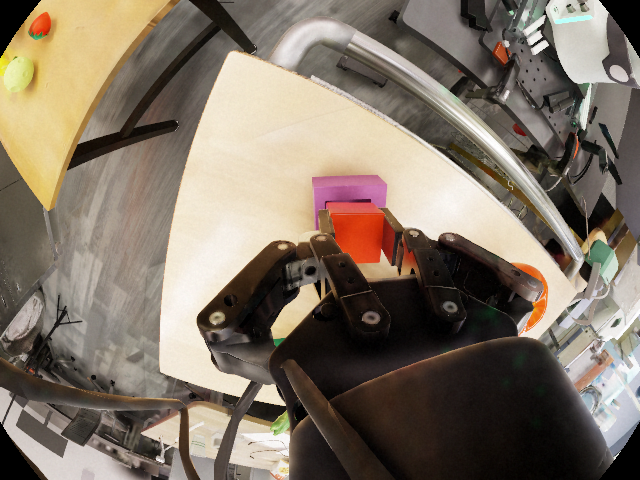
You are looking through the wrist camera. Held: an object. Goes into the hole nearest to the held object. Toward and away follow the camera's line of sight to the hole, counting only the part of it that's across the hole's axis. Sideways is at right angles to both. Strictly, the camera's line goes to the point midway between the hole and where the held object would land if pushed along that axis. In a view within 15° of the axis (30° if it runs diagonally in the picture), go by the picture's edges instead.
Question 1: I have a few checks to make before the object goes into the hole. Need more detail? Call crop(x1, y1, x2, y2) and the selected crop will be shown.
crop(290, 170, 390, 270)
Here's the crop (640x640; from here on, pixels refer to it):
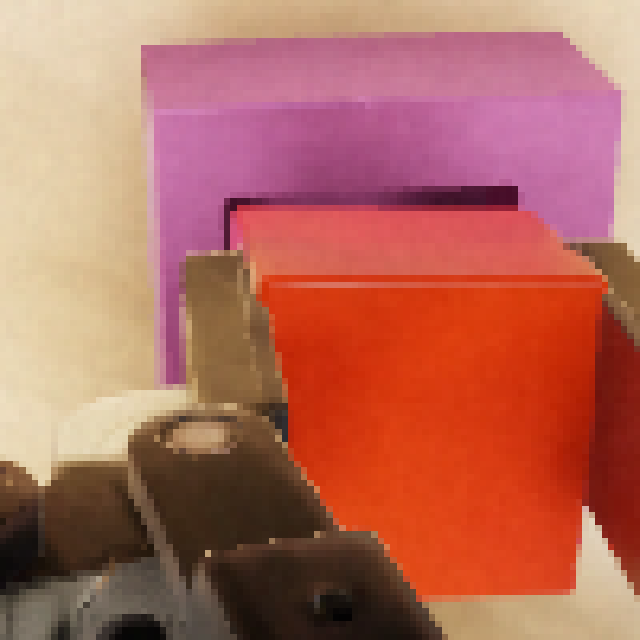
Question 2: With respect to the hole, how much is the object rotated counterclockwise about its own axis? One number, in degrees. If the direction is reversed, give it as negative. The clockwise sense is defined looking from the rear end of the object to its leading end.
-3
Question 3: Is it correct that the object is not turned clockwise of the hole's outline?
No
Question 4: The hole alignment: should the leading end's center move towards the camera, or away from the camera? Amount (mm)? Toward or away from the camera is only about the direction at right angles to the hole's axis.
2.4 mm away
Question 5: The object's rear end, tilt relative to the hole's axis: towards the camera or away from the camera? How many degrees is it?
8° towards
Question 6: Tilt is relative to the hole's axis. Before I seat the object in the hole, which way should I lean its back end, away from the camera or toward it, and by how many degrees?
Away from the camera, by 8 degrees.
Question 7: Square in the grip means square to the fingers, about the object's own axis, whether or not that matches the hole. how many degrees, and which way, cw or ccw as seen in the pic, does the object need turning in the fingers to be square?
2° ccw
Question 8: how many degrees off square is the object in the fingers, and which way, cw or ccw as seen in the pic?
2° cw
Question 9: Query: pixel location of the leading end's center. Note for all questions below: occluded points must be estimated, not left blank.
[378, 354]
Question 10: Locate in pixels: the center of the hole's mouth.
[370, 327]
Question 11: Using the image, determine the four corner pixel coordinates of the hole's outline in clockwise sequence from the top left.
[221, 197], [520, 184], [503, 444], [228, 463]
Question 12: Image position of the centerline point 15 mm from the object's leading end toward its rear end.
[404, 402]
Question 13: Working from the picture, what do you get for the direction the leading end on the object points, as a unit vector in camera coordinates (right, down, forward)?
[-0.07, -0.38, 0.92]
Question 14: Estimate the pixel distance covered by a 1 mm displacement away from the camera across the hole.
7.7
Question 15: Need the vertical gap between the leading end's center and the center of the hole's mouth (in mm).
11.0
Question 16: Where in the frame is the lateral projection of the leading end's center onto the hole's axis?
[388, 370]
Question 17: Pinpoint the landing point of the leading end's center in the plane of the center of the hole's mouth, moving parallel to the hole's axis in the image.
[361, 311]
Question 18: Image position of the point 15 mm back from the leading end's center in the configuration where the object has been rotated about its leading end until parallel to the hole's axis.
[405, 421]
